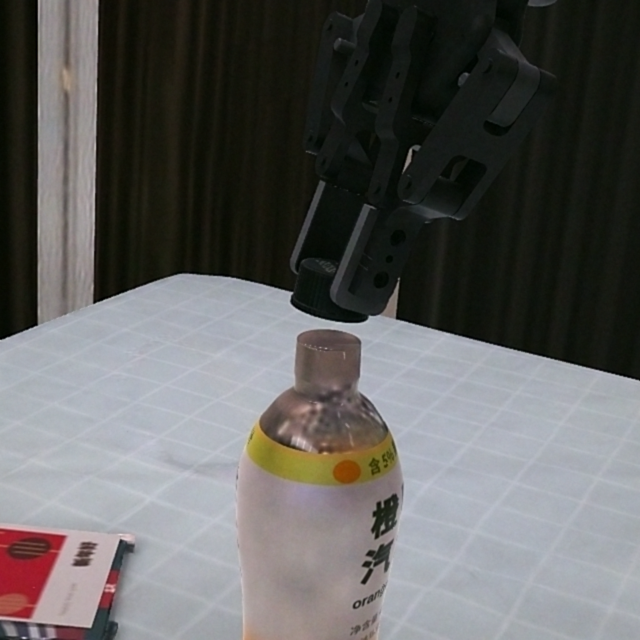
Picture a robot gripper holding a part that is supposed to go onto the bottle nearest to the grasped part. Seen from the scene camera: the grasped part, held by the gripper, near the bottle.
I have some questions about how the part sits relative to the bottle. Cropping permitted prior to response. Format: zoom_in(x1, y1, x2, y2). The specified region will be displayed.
zoom_in(250, 260, 380, 390)
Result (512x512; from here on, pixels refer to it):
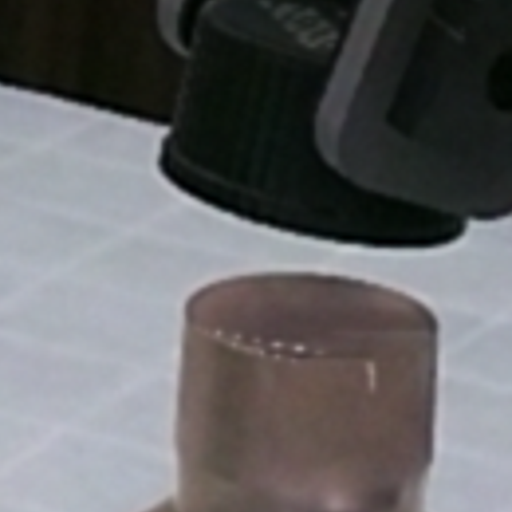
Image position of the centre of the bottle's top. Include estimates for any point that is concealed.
[311, 317]
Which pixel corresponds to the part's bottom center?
[311, 197]
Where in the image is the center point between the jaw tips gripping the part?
[351, 66]
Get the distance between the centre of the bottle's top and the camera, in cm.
43.5 cm
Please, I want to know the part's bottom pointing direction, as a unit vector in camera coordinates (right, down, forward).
[-0.21, 0.94, 0.26]
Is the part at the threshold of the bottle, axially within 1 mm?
no
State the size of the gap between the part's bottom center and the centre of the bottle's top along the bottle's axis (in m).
0.012 m
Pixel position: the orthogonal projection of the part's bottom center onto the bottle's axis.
[320, 204]
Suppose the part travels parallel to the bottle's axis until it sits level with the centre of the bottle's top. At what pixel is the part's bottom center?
[303, 310]
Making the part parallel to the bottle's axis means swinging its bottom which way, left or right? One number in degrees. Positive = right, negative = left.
8
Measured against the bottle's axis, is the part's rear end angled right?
yes
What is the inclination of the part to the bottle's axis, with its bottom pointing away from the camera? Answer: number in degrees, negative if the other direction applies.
-5
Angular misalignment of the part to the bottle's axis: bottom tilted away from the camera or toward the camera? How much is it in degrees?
toward, 5 degrees
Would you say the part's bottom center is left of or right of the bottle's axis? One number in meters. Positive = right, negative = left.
-0.001
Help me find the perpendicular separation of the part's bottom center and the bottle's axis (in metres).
0.002 m
